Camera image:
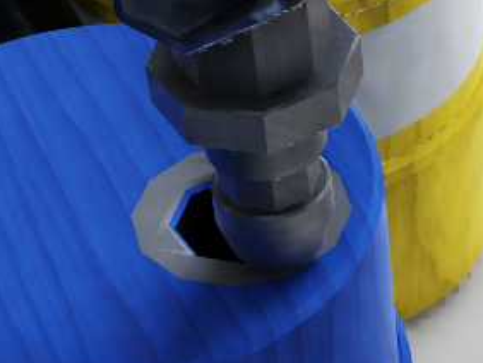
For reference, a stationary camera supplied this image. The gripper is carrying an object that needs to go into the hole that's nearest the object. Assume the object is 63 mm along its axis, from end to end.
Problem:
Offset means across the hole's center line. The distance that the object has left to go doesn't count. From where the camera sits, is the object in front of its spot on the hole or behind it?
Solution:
in front
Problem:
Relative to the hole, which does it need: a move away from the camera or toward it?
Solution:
away
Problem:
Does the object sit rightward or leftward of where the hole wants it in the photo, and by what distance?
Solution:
Rightward, 3 mm
